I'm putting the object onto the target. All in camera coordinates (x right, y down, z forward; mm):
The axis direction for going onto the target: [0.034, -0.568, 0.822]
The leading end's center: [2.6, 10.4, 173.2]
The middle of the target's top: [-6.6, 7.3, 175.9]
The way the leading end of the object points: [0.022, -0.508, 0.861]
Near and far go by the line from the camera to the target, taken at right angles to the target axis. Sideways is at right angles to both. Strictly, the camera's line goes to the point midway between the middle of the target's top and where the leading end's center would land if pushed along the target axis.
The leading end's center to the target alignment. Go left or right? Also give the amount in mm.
left, 9.4 mm

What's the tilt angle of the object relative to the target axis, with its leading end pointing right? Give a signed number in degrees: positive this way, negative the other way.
0

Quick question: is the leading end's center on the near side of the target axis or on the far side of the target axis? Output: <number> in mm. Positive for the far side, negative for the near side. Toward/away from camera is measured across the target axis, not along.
0.4

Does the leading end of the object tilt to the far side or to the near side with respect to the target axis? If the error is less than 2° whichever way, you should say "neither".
far side
